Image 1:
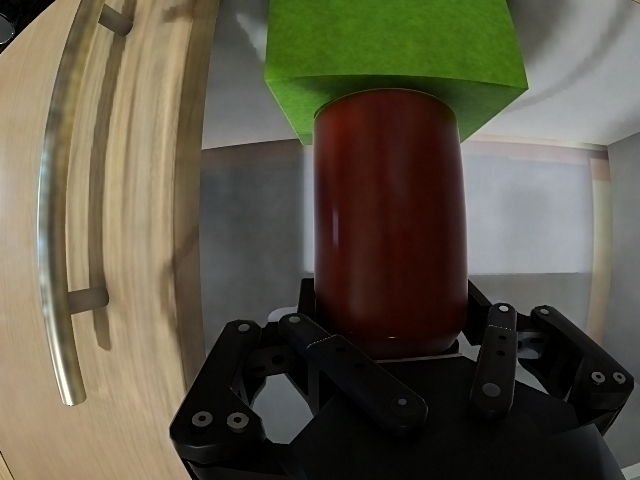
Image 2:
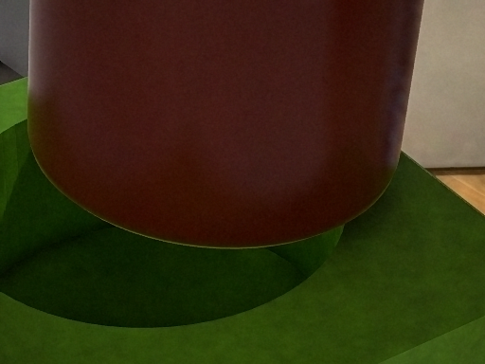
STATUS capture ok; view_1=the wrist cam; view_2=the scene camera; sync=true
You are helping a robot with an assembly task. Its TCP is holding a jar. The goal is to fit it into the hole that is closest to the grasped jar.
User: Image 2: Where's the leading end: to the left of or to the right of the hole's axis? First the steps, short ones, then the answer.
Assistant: Leading end at (212, 150), hole at (148, 200)
Gap along the axis ≈ 5.6 mm
Pushed straight in, it lands at (212, 173)
Its miss has a component of 64.3 px to the right
Scale that way ≈ 5.15 px/mm
Offset = 64.3 / 5.15 = 12.5 mm
Answer: right
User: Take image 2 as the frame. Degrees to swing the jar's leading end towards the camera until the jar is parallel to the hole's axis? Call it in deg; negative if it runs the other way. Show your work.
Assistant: Leading end at (212, 150)
30 mm back along its center line: (224, 14)
If it were straight, that would be at (213, 16)
The difference has a component of 2.2 px further from the camera
At about 2.73 px/mm, that's 2.2 / 2.73 = 0.8 mm
Its back end leans asin(0.8 / 30) = 2° that way, so its leading end points nearer to the camera
Answer: -2
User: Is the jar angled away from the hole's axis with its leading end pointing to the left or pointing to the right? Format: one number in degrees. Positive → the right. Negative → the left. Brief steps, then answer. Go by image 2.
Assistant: Leading end at (212, 150)
30 mm back along its center line: (224, 14)
If it were straight, that would be at (213, 16)
The difference has a component of 11.5 px to the right
At about 5.4 px/mm, that's 11.5 / 5.4 = 2.1 mm
Its back end leans asin(2.1 / 30) = 4° that way, so its leading end points to the left
Answer: -4
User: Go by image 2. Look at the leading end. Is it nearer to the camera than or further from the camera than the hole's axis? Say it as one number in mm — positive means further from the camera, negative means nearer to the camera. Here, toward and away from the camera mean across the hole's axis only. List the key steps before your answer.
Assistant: Image 2: leading end at (212, 150), hole at (148, 200)
Image 1: leading end at (384, 119), hole at (382, 119)
Let g be the gap along the axis, d the offset away from image 2's camera, and s the offset to the right in image 2
s ≈ 12.5 mm
In image 2 it looks 9.5 mm out along the axis: 0.81 g + 0.59 d - 0.01 s = 9.5
In image 1 it looks 0.1 mm out along the axis: 0.94 g - 0.21 d - 0.27 s = 0.1
Solving: g = 5.6 mm, d = 8.6 mm
Answer: 8.6
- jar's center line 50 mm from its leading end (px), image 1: (389, 217)
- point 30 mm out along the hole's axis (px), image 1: (384, 171)
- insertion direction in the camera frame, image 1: [0.00, -1.00, -0.03]
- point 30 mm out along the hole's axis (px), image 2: (146, 67)
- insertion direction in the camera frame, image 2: [-0.01, 0.82, 0.58]
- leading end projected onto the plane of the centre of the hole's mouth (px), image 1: (384, 109)
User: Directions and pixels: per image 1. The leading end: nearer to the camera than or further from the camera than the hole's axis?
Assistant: nearer
